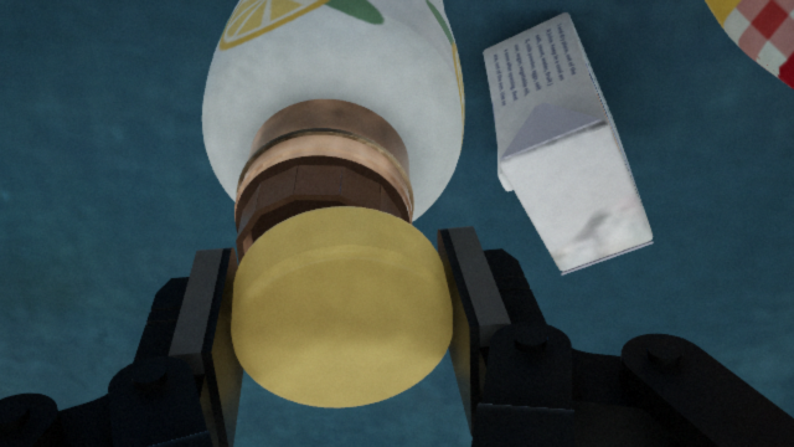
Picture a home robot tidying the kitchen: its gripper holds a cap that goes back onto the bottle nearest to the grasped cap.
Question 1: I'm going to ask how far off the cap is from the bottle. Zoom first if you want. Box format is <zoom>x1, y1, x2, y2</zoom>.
<zoom>120, 67, 500, 447</zoom>
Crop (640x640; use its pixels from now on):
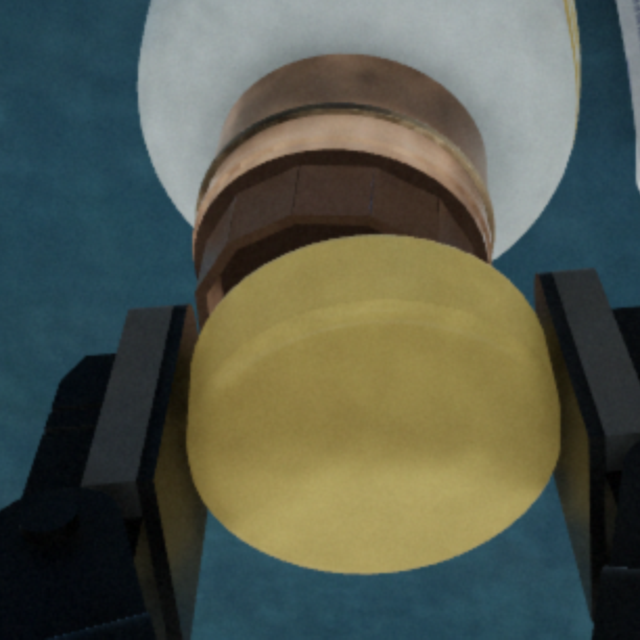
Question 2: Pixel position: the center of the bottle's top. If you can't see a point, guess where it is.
x=335, y=323
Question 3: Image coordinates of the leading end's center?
x=370, y=370
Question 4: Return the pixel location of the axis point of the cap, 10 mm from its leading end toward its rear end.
x=376, y=432
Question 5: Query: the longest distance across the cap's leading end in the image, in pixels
355
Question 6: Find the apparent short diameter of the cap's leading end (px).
262
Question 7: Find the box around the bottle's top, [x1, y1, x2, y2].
[194, 213, 474, 420]
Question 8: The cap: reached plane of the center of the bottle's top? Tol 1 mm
no
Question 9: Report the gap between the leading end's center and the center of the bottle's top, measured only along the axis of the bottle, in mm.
13.0
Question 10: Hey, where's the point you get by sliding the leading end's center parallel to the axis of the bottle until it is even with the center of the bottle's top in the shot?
x=376, y=295
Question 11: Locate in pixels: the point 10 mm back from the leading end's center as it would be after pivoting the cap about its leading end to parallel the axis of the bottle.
x=365, y=434
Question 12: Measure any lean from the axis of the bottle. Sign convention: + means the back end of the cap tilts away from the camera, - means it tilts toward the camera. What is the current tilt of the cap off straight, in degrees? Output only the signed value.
-2
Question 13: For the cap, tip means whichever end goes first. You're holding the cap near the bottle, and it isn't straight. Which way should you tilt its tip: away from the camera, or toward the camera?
toward
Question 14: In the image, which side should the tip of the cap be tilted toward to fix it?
Right
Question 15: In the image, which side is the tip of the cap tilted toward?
Left
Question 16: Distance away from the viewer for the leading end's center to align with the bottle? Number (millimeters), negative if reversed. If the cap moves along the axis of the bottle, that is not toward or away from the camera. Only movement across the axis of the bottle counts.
+5.1
